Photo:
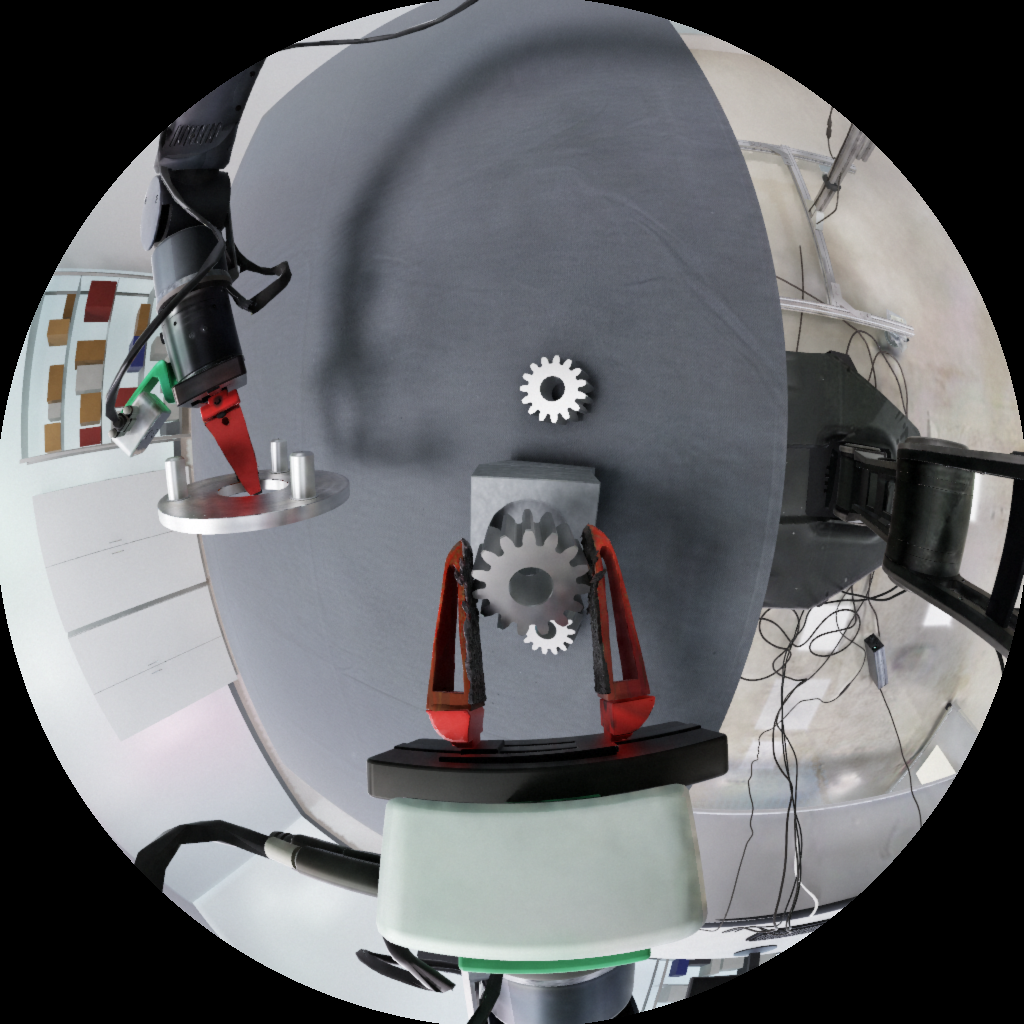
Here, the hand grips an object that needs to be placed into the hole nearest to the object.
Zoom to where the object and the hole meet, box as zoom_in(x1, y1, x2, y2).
zoom_in(450, 410, 680, 640)
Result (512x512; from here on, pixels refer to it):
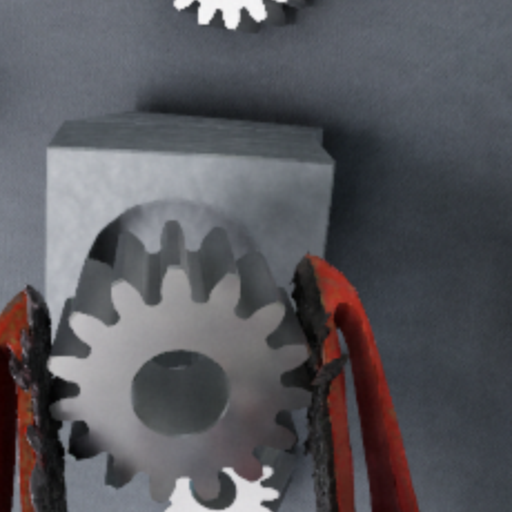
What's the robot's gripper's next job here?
Move the object 1 mm left and 8 mm farther from the camera. Then slide it straight in.
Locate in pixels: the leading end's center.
[177, 330]
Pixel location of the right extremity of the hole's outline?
[265, 284]
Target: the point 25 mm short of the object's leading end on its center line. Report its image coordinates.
[180, 395]
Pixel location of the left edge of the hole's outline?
[81, 288]
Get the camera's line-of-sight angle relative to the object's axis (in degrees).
23.9°
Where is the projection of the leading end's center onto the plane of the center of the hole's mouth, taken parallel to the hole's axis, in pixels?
[175, 254]
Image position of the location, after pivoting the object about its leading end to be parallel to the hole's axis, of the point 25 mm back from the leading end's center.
[178, 398]
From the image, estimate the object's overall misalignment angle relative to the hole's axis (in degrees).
1.6°
